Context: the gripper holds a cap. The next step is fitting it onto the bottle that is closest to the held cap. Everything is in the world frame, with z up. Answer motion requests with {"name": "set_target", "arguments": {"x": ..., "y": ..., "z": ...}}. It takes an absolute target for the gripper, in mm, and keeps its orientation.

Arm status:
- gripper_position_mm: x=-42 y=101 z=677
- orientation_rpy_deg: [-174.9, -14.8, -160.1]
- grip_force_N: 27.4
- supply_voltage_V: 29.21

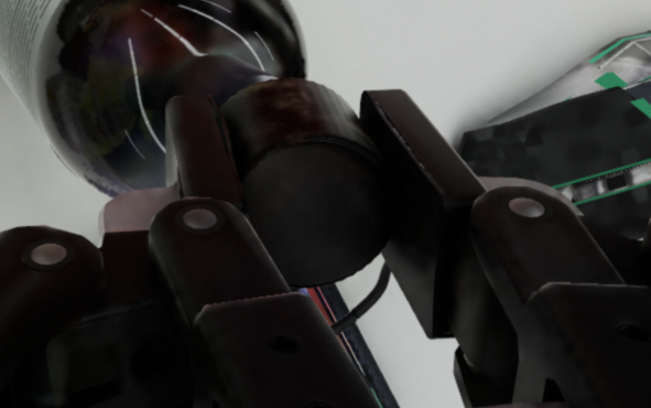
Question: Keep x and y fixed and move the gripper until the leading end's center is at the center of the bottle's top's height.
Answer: {"name": "set_target", "arguments": {"x": -42, "y": 101, "z": 666}}
